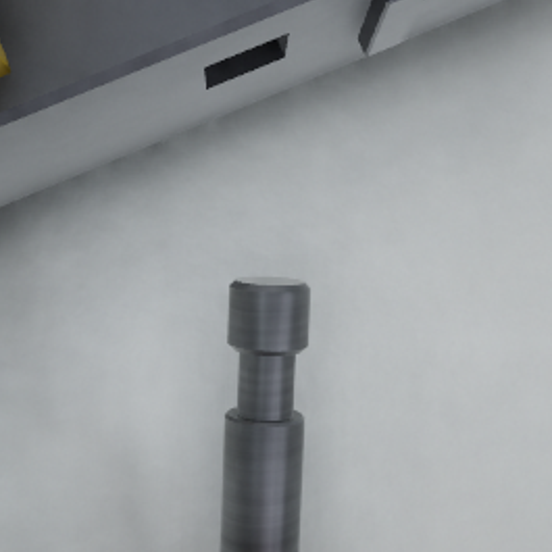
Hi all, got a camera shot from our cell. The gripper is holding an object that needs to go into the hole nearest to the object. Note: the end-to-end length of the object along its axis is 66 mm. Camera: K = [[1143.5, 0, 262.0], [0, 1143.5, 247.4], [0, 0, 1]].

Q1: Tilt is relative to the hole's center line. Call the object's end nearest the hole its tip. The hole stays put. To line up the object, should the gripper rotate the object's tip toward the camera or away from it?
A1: Rotate the tip 10° away from the camera.
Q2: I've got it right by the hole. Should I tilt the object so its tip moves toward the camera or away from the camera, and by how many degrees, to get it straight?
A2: Tip away from the camera, 10°
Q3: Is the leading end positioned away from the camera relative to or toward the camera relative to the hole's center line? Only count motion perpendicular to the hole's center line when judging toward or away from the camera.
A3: toward
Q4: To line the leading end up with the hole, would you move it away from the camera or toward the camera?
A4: away
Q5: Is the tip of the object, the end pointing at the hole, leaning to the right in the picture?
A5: Yes
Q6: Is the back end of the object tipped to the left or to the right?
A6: left
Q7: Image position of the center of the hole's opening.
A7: [245, 61]
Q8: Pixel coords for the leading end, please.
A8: [270, 280]
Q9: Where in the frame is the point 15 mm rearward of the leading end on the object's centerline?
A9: [264, 431]
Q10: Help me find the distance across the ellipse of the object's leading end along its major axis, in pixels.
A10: 82 px
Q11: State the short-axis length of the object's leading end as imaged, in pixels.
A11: 10 px
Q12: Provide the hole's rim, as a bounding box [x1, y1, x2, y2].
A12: [203, 32, 288, 88]
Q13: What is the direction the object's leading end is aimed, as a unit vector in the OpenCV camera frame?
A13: [0.04, -0.99, -0.09]
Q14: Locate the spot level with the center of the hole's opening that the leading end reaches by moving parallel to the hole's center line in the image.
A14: [180, 68]
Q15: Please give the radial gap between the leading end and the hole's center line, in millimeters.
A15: 10.6 mm
